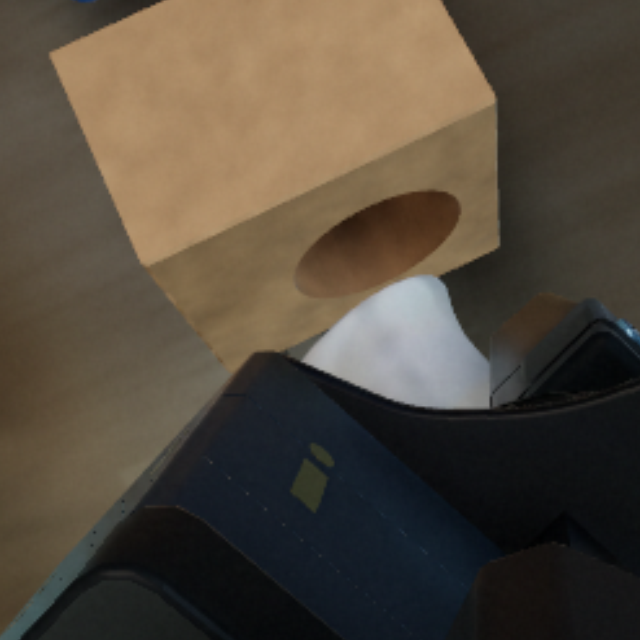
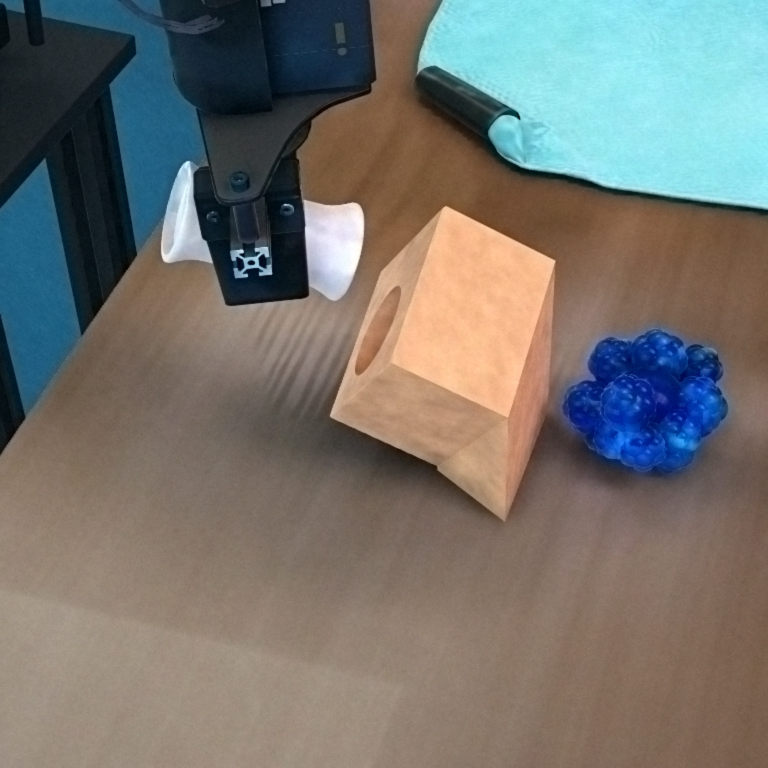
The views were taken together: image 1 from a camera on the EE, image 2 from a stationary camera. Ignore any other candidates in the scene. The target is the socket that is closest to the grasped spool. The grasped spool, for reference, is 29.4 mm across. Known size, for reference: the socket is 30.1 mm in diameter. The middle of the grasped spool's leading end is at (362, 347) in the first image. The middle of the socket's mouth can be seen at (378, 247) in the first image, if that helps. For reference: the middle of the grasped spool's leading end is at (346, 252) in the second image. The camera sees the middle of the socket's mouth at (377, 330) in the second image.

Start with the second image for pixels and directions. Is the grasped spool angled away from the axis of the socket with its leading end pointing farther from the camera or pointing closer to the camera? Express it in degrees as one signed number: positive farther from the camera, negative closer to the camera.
7
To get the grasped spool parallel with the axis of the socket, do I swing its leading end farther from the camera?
no
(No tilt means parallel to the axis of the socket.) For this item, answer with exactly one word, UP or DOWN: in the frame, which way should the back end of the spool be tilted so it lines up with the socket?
UP
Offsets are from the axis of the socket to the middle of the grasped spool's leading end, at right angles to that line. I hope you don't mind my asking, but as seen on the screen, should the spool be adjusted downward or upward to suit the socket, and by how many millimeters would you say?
Downward, 17 mm
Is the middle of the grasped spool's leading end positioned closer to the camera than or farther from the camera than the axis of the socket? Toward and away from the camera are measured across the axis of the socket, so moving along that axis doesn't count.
closer
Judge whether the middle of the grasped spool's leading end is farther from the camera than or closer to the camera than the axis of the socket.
closer
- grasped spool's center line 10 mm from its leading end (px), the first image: (406, 397)
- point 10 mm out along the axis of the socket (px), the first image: (404, 297)
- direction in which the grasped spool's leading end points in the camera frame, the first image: [-0.63, -0.72, 0.28]
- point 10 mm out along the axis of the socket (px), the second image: (348, 316)
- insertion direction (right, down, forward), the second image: [0.88, 0.41, 0.22]
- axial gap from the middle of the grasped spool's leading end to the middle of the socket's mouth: 21 mm
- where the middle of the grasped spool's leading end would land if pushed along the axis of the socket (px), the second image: (408, 282)
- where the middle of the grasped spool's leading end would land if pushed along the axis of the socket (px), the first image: (304, 229)
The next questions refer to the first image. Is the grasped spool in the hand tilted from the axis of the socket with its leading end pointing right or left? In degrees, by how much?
14 deg left
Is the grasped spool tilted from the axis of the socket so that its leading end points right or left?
left
